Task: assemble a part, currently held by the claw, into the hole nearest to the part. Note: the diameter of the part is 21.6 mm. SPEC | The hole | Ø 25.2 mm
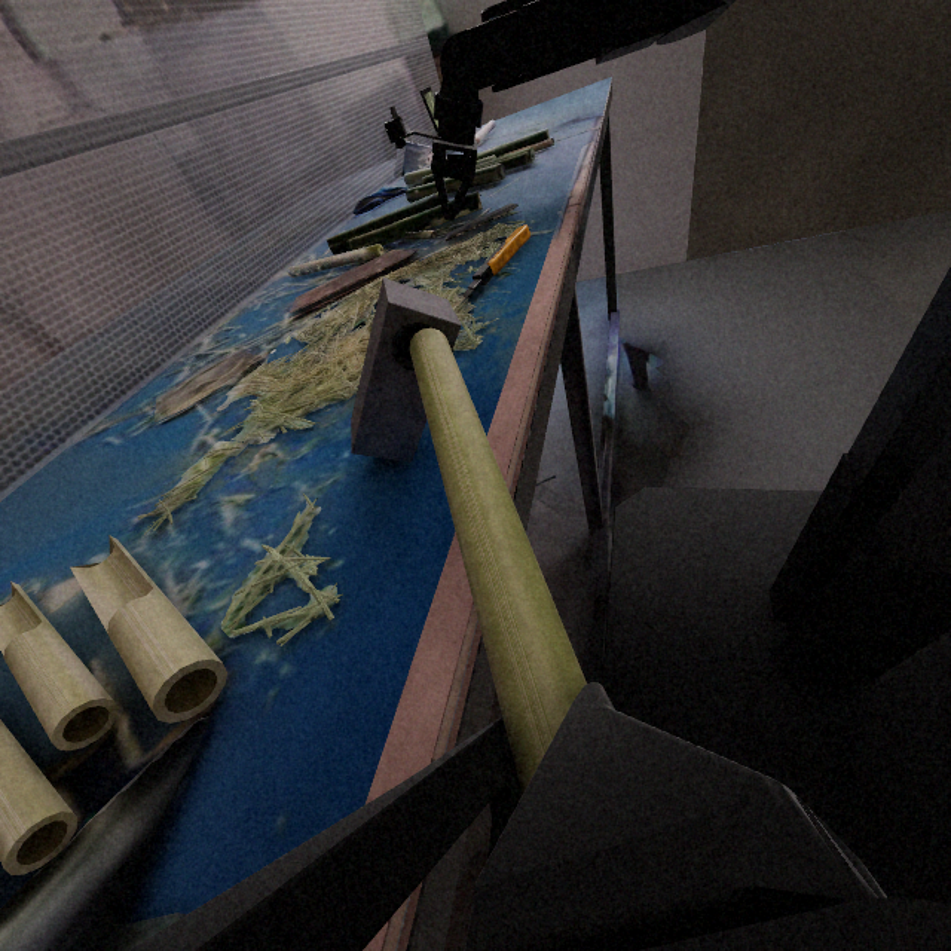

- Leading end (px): (429, 347)
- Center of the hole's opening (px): (417, 348)
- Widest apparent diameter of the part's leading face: 39 px
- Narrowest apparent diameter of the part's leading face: 36 px
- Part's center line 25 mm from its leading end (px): (436, 370)
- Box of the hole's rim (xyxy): [394, 325, 439, 369]
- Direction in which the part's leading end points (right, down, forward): [-0.24, -0.70, 0.68]
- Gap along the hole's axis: 3.9 mm
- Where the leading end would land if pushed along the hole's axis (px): (428, 344)
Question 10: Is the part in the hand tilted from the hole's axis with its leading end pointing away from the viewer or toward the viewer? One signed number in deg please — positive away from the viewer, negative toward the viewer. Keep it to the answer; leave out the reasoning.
-3.0
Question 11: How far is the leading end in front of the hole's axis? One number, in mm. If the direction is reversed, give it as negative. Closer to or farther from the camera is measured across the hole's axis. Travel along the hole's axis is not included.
+0.3
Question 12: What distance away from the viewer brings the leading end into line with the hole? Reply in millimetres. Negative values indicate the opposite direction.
+0.3
